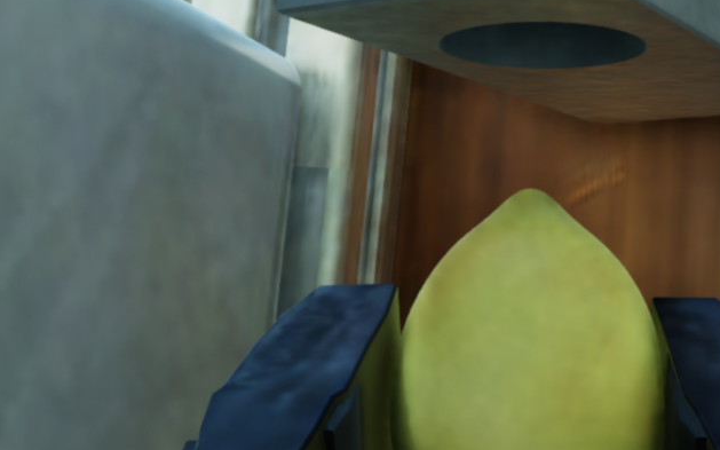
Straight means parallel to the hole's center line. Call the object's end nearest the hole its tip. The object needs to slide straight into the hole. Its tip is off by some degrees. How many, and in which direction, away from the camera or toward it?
12.1 degrees, away from the camera.
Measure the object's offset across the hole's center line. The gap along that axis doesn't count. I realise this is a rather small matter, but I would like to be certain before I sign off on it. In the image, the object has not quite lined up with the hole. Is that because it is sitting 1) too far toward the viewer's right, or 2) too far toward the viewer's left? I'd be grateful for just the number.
2
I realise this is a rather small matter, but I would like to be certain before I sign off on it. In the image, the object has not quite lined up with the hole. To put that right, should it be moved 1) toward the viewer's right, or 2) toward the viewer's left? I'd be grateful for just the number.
1
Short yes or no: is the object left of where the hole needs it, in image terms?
Yes
